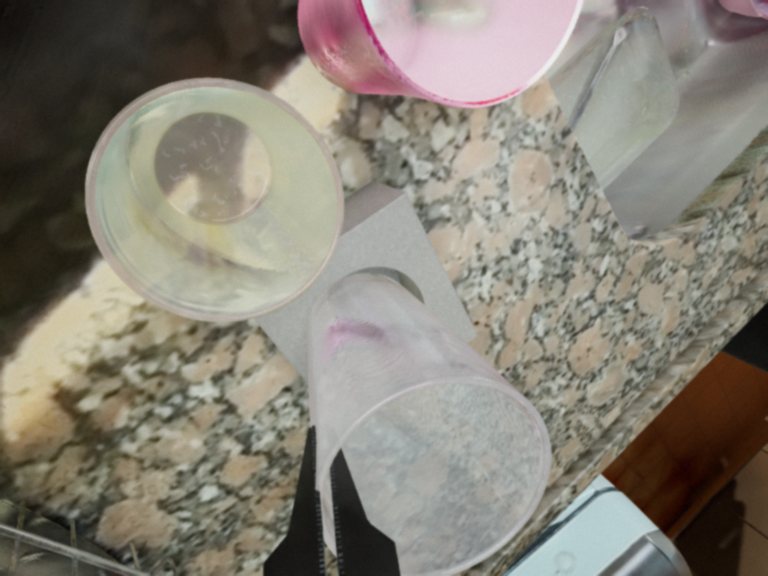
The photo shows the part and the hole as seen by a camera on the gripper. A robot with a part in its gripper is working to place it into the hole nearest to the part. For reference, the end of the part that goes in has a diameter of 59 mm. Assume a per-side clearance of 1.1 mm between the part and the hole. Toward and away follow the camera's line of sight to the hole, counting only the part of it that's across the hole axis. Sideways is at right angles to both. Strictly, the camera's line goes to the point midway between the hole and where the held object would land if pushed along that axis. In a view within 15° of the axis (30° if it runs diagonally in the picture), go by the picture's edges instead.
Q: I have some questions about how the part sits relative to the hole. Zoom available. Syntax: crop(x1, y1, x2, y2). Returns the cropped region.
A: crop(250, 116, 710, 576)
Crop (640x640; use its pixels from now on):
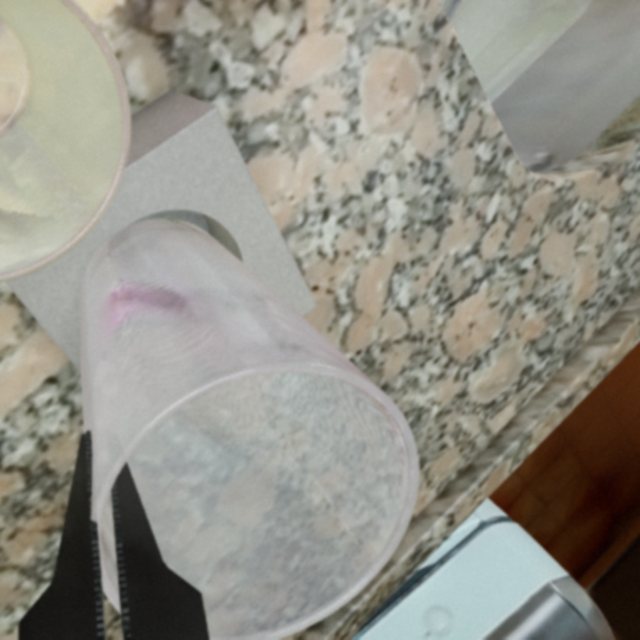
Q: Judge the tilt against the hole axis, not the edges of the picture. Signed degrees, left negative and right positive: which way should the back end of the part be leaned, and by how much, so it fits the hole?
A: +5°
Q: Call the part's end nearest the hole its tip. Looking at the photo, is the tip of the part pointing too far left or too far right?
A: It's pointing too far right.
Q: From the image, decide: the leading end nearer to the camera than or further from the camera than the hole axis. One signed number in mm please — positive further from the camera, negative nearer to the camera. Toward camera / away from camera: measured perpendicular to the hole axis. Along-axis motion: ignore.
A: -6
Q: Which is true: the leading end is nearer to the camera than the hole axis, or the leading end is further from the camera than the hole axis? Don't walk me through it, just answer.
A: nearer
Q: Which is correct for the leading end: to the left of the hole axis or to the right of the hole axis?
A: left
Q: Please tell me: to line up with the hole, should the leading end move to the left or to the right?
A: right
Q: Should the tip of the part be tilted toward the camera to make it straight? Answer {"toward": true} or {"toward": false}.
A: {"toward": true}
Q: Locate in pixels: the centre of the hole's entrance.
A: [169, 288]
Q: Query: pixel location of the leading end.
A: [157, 290]
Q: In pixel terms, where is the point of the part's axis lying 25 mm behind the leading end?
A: [171, 320]
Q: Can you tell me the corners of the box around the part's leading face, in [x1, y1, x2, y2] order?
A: [80, 217, 229, 358]
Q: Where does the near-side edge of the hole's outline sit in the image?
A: [122, 229]
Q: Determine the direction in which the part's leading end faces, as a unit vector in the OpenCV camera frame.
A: [-0.23, -0.31, 0.92]
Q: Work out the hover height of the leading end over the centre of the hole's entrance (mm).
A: 5
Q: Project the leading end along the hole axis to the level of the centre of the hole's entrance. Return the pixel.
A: [152, 284]
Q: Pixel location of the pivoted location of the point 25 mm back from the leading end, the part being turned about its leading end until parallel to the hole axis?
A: [181, 321]
